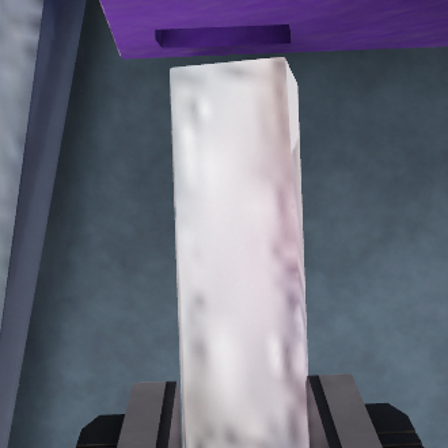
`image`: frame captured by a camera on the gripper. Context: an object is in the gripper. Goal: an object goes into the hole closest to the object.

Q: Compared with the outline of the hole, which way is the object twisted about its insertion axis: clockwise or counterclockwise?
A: It's twisted counterclockwise.
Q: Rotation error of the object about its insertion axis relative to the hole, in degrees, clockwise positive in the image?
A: -8.1
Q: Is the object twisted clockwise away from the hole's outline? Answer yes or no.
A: No
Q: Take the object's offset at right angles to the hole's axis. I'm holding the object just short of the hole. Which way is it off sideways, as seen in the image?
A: Right.
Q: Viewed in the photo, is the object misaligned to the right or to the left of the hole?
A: Right
